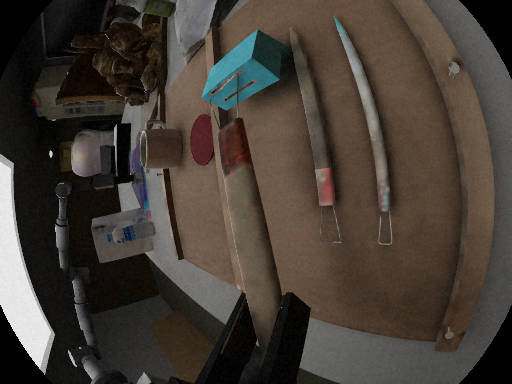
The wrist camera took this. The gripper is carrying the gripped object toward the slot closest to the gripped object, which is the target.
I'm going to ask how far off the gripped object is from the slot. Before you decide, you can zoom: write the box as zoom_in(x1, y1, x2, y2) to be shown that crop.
zoom_in(110, 10, 320, 220)
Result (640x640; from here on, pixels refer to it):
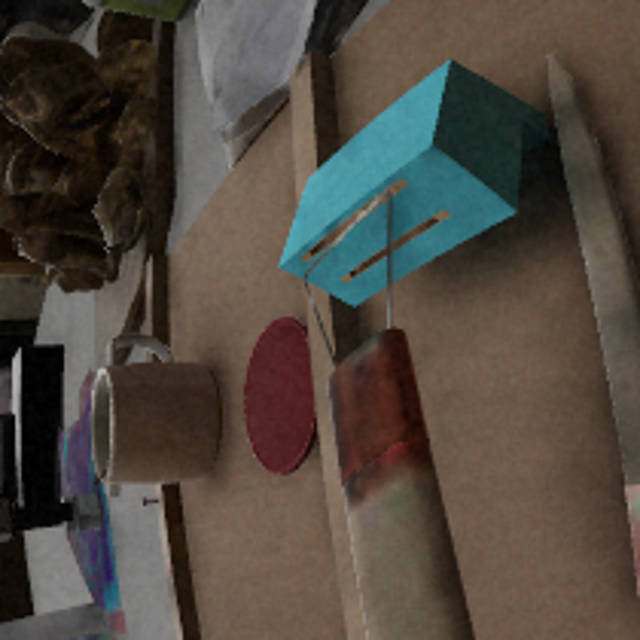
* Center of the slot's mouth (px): (348, 223)
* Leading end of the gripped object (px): (343, 233)
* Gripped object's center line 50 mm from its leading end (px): (365, 362)
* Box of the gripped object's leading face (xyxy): [302, 188, 389, 274]
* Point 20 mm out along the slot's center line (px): (335, 272)
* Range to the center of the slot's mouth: 19.0 cm
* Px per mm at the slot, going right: 3.2
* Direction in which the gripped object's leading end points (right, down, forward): [-0.21, -0.94, 0.27]
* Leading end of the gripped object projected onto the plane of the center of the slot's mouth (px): (348, 216)
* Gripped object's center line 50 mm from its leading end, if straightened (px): (307, 376)
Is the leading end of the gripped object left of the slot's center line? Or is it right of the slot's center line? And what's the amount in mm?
Left, 1 mm
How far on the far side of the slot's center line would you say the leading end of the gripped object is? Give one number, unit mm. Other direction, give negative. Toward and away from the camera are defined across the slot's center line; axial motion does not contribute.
-3
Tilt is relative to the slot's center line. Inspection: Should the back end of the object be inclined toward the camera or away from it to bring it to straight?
The back end should be inclined 11° away from the camera.
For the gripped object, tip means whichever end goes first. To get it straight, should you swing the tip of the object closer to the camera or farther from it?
closer
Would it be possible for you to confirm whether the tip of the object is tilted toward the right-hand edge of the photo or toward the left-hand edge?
It is tilted toward the left-hand edge.
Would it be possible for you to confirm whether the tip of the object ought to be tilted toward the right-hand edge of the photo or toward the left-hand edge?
It ought to be tilted toward the right-hand edge.
